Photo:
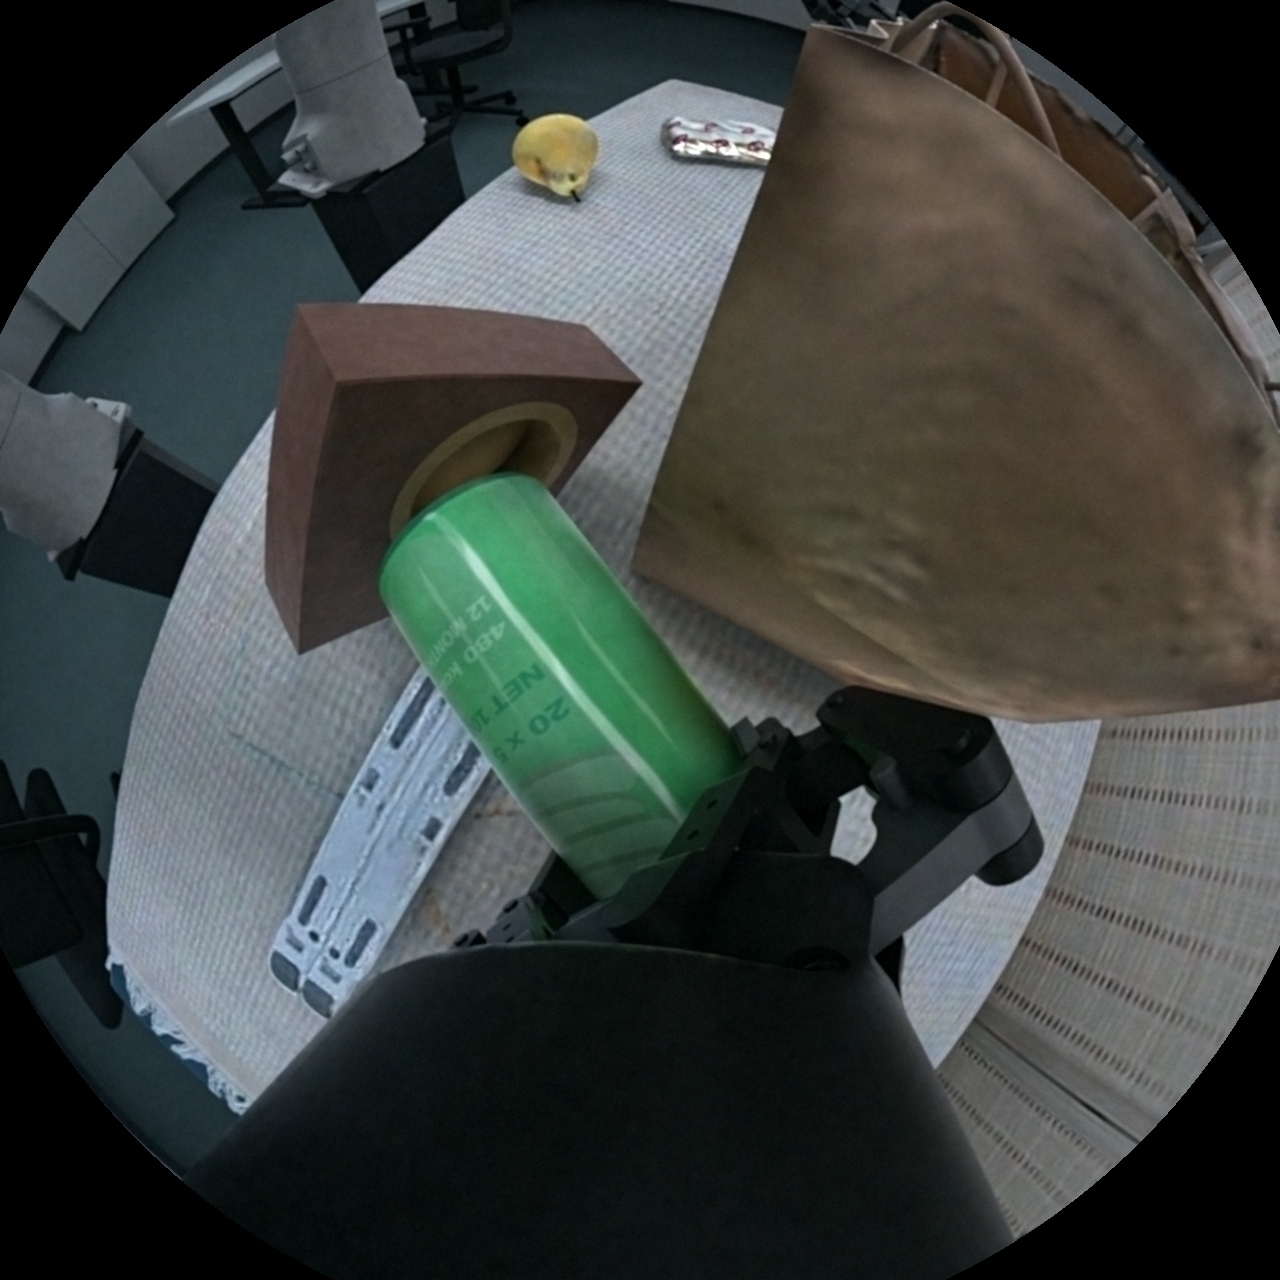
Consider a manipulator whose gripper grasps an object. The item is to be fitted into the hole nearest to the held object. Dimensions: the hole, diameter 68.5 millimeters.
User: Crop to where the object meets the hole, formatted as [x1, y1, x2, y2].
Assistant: [230, 360, 800, 930]
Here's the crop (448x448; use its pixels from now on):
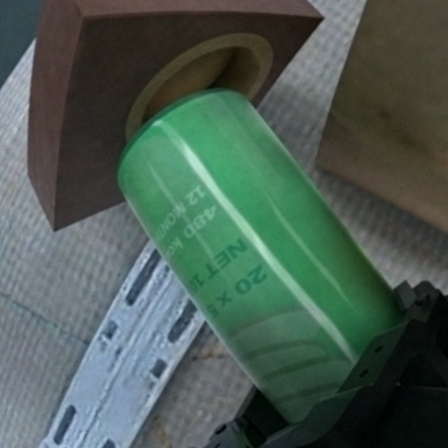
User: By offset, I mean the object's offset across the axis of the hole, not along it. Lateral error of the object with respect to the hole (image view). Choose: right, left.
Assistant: Left
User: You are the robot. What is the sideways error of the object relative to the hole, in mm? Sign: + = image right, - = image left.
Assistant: -19.1 mm
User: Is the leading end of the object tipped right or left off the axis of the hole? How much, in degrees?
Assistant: 0°
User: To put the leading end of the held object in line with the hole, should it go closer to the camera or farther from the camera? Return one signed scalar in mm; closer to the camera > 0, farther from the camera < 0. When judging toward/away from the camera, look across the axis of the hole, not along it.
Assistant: -14.2
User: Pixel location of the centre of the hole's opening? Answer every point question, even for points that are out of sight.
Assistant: (202, 99)
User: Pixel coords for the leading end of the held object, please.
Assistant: (181, 141)
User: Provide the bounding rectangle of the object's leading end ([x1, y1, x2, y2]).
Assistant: [115, 86, 243, 188]
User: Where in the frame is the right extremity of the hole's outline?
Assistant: (259, 61)
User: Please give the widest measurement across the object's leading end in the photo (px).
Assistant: 150 px
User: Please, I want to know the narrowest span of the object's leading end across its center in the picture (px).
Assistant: 64 px
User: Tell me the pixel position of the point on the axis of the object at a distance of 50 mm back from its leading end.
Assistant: (245, 232)
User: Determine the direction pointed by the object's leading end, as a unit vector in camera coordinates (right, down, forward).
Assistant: [-0.60, -0.80, 0.06]
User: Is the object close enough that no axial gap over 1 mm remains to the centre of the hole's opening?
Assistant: No
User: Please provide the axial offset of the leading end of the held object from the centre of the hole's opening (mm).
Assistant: 18.9 mm
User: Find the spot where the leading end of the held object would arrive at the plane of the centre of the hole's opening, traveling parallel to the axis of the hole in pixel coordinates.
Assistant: (161, 110)
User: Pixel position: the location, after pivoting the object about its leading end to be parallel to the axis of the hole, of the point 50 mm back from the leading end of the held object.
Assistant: (245, 232)
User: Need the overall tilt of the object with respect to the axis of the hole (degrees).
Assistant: 0°
